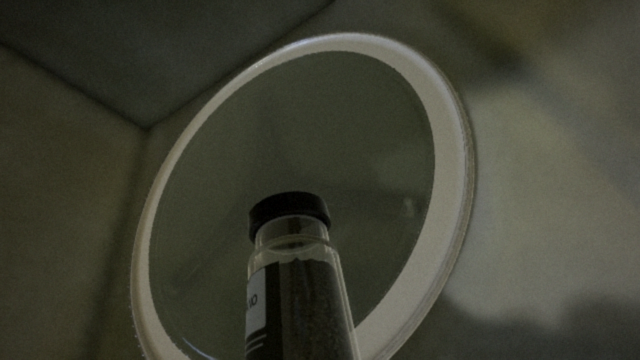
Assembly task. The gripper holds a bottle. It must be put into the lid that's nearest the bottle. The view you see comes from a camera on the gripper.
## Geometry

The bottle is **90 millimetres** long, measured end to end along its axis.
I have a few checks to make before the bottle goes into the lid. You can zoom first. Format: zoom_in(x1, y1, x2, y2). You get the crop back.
zoom_in(200, 140, 420, 360)
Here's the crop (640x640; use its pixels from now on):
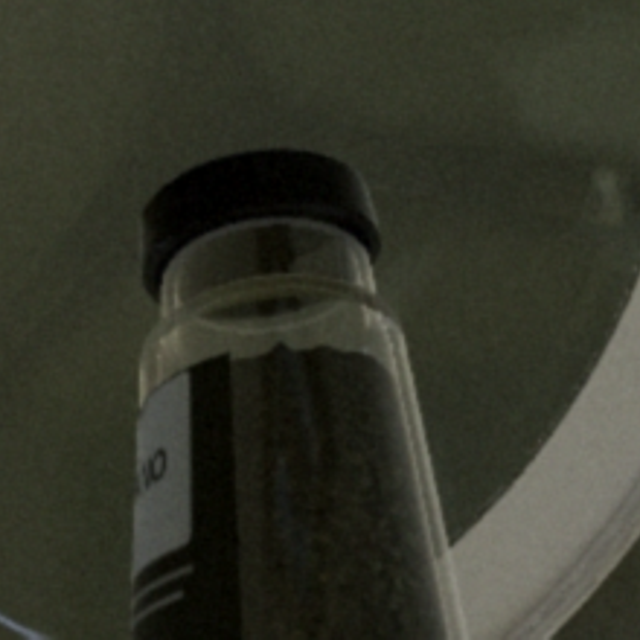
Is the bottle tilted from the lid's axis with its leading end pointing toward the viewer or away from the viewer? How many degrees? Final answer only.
6 degrees away
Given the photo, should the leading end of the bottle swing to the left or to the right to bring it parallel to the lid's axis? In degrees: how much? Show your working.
Leading end at (268, 280)
50 mm back along its center line: (295, 591)
If it were straight, that would be at (317, 594)
The difference has a component of 20.1 px to the left
At about 7.22 px/mm, that's 20.1 / 7.22 = 2.8 mm
Its rear end leans asin(2.8 / 50) = 3° that way, so its leading end points to the right
Answer: 3 degrees left
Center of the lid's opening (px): (265, 268)
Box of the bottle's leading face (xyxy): [163, 217, 369, 333]
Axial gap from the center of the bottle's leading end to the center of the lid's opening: 3.9 mm
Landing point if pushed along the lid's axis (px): (265, 261)
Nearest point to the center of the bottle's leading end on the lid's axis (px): (268, 286)
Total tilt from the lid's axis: 7 degrees
